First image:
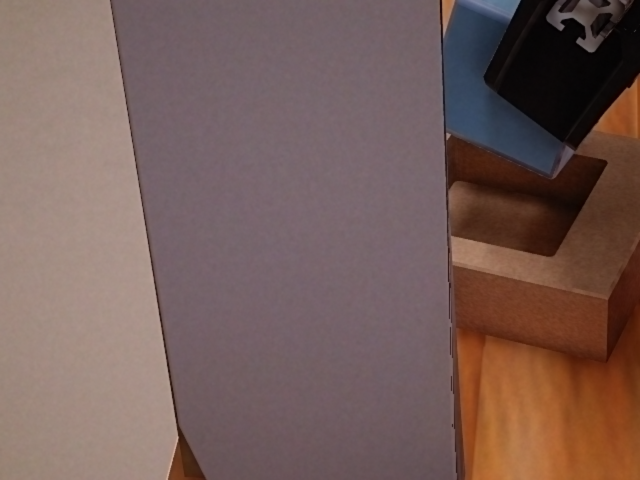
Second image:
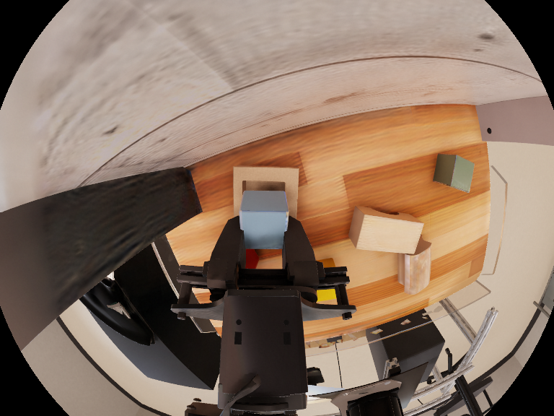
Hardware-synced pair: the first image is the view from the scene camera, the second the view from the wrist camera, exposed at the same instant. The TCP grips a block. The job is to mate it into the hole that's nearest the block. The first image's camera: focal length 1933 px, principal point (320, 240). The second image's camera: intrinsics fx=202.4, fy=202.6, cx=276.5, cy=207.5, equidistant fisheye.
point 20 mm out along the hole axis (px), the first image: (499, 109)
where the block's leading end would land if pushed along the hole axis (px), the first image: (510, 183)
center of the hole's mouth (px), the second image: (263, 202)
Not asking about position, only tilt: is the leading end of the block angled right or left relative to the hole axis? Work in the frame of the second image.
left
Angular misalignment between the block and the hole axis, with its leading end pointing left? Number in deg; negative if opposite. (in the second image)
7.9
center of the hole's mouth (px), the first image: (501, 191)
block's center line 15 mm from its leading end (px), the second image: (264, 219)
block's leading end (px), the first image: (509, 122)
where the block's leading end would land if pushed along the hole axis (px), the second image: (267, 203)
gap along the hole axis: 15.0 mm
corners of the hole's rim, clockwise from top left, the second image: (242, 180), (285, 181), (283, 223), (242, 221)
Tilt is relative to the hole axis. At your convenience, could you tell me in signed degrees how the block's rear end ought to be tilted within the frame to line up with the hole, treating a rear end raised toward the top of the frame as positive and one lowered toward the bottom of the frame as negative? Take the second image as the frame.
+14.9°
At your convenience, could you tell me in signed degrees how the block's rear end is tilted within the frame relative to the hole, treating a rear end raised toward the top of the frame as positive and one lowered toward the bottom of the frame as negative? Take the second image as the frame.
-14.9°
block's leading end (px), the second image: (264, 208)
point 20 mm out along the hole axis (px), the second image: (258, 208)
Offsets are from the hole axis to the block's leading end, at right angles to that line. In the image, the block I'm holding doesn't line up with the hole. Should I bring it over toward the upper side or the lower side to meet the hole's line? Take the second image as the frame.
upper
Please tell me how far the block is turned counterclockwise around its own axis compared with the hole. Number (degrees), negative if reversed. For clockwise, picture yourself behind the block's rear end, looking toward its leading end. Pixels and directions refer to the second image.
-1.1
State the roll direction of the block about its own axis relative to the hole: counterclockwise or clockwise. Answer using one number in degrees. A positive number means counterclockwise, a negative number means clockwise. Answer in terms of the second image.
-1.1
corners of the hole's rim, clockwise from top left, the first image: (454, 130), (609, 160), (553, 258), (389, 222)
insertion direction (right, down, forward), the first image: [0.07, 0.79, 0.60]
